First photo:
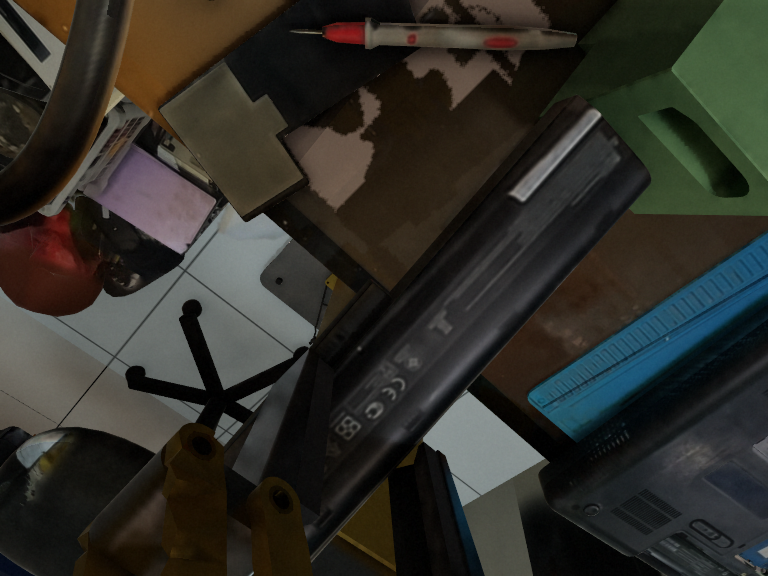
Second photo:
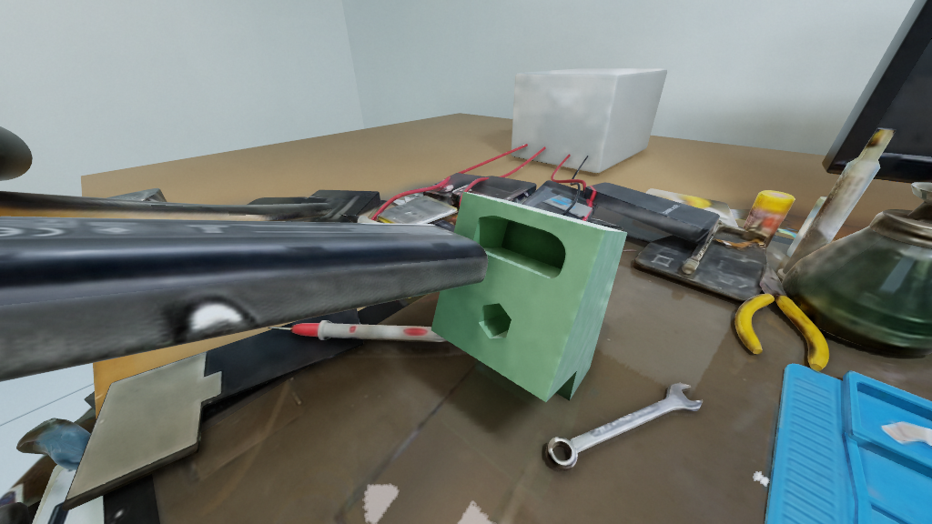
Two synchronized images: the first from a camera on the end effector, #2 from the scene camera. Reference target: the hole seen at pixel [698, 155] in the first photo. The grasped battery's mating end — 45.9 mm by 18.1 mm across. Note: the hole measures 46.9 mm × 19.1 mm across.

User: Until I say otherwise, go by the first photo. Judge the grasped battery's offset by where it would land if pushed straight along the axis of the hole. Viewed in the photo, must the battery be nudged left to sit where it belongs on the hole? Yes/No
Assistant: No
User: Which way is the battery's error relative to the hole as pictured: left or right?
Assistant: Left
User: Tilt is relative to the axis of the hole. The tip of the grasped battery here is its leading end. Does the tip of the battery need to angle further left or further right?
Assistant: Further left
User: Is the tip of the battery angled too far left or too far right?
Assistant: Too far right
